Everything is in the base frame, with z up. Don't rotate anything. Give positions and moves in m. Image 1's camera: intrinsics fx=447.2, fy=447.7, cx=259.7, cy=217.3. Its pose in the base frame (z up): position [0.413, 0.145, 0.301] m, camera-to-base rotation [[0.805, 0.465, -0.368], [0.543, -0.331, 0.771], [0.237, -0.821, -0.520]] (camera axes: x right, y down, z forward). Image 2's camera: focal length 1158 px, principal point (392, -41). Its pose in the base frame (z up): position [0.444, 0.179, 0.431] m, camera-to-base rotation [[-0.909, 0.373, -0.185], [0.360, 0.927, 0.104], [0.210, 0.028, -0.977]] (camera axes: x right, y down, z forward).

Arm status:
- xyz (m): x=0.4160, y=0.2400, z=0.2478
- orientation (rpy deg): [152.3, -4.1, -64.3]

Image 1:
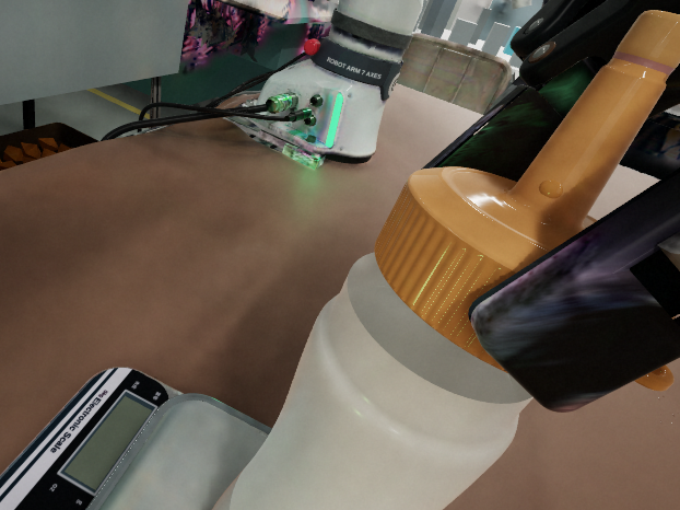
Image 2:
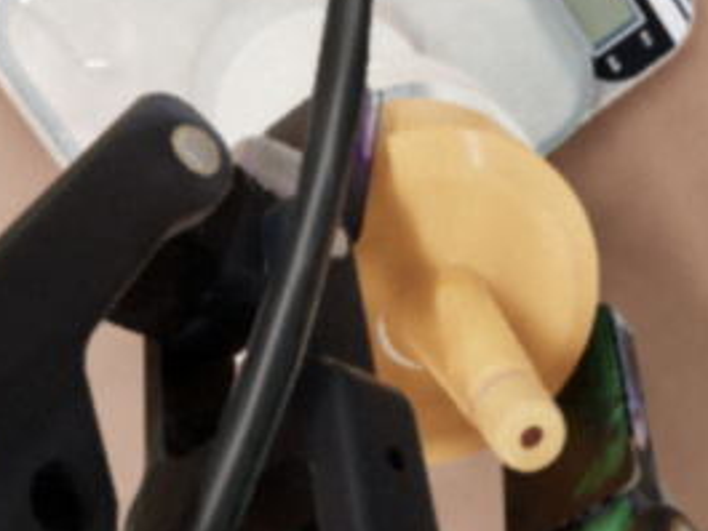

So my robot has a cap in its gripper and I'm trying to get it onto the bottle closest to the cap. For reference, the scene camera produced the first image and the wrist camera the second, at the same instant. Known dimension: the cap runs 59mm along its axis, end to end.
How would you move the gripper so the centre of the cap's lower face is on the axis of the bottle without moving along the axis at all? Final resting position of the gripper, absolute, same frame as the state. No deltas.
x=0.4104, y=0.2381, z=0.2478
